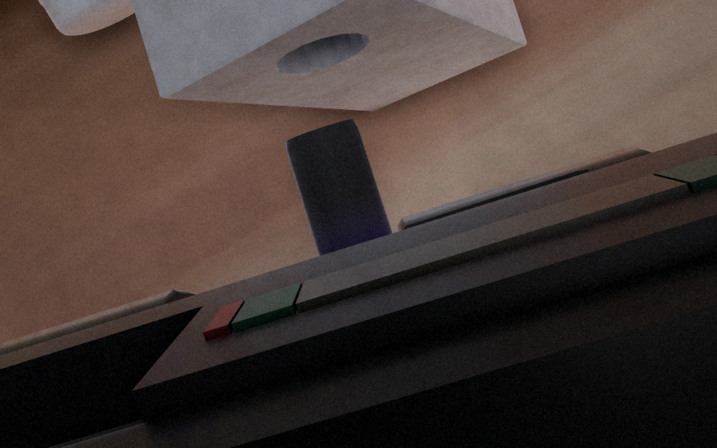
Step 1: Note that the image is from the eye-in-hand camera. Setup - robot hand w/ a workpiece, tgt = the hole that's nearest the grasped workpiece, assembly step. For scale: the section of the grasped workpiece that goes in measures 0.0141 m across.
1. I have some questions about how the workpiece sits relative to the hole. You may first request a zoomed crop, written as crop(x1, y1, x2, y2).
crop(110, 0, 420, 310)
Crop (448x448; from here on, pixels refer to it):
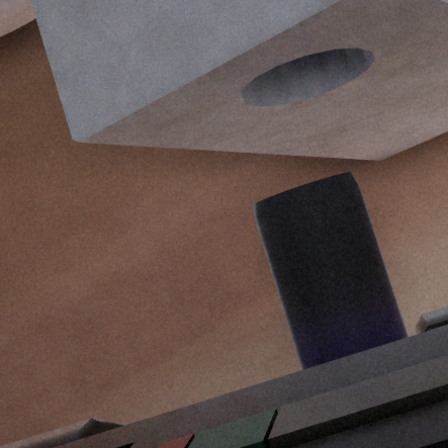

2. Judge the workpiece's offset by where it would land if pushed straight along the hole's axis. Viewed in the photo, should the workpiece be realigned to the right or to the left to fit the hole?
Right

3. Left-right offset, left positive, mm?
4.7 mm

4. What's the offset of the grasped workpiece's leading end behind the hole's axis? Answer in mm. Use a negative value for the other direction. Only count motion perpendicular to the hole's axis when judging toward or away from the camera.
-0.1

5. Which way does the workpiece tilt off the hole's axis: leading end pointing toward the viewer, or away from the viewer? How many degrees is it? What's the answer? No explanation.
toward, 7.0 degrees

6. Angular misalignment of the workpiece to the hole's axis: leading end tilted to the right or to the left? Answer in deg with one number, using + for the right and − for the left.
-1.1
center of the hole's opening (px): (307, 78)
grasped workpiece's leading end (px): (302, 188)
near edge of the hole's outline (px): (301, 56)
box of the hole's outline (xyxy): [238, 47, 375, 106]
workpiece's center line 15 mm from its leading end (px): (340, 300)
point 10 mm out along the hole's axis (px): (330, 153)
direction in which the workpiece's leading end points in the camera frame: [-0.32, -0.95, -0.08]
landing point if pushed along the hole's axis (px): (271, 89)
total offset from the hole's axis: 4.7 mm
